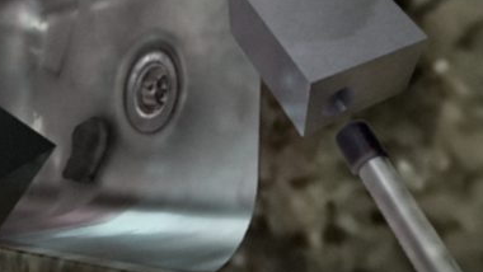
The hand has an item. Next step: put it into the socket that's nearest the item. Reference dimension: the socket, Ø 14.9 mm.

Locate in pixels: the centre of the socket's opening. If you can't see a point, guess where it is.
x=340, y=101
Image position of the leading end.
x=351, y=131
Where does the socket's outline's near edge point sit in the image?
x=334, y=93
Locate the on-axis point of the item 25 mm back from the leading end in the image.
x=383, y=185
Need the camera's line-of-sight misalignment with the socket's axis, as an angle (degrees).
62.9
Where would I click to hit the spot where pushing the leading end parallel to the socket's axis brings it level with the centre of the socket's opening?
x=338, y=114
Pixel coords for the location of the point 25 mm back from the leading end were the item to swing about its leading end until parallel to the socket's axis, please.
x=391, y=185
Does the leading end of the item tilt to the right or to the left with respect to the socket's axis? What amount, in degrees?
4.7° right
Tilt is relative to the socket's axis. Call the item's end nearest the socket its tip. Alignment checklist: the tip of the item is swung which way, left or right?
right
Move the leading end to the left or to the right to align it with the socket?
Right
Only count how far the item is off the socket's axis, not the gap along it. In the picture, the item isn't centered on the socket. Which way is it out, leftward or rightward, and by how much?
Leftward, 3 mm
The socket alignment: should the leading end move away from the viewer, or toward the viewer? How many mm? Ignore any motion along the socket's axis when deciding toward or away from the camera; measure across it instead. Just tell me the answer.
7 mm toward
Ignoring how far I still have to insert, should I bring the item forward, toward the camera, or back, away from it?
I should bring it forward.
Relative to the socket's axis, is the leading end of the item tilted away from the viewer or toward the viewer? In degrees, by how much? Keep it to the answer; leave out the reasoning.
10.5° away
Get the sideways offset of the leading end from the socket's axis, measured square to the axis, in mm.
8
